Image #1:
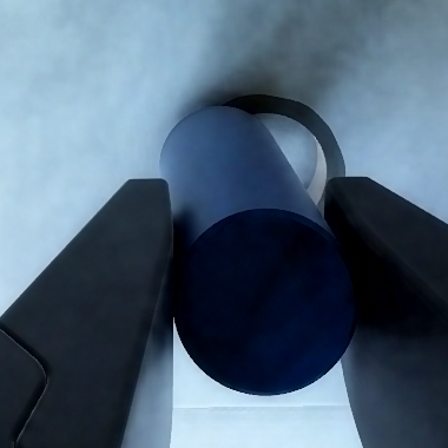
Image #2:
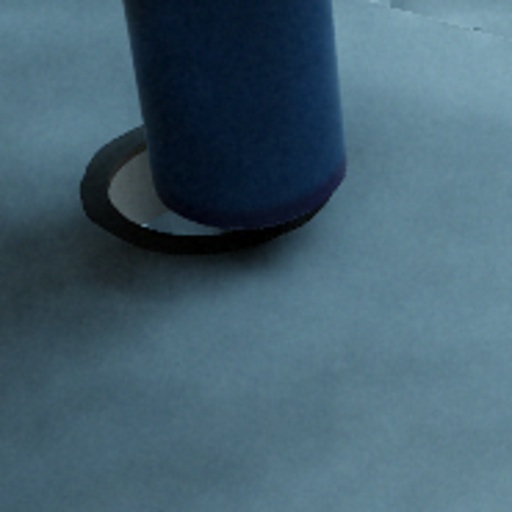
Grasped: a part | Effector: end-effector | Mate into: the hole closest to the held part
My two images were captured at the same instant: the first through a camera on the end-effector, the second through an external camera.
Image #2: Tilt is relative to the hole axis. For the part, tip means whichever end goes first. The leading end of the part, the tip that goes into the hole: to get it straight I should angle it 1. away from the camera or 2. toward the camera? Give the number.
2
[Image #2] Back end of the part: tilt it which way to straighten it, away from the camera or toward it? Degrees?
Away from the camera, 3°
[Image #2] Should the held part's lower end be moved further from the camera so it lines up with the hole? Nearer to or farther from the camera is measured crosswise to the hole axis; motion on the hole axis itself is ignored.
Yes
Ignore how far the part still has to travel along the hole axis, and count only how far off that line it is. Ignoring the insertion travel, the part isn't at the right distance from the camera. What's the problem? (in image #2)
It's too close to the camera.
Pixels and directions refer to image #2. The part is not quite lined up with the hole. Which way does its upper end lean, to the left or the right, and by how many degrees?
To the left, 2°
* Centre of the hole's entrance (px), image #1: (265, 175)
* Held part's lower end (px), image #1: (219, 165)
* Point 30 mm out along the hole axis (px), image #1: (300, 264)
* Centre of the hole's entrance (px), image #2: (208, 178)
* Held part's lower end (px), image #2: (250, 172)
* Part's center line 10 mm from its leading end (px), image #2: (237, 70)
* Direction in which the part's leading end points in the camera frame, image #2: [0.09, 0.72, 0.69]
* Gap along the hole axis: 4.0 mm
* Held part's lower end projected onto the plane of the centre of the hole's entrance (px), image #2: (253, 214)
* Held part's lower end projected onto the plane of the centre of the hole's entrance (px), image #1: (217, 156)
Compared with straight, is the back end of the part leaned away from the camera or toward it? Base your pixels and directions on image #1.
Toward the camera
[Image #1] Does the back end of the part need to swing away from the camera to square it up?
Yes
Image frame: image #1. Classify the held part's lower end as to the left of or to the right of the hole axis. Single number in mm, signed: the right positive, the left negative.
-5.4
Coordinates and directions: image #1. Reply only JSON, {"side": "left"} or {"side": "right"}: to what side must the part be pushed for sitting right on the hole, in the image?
{"side": "right"}
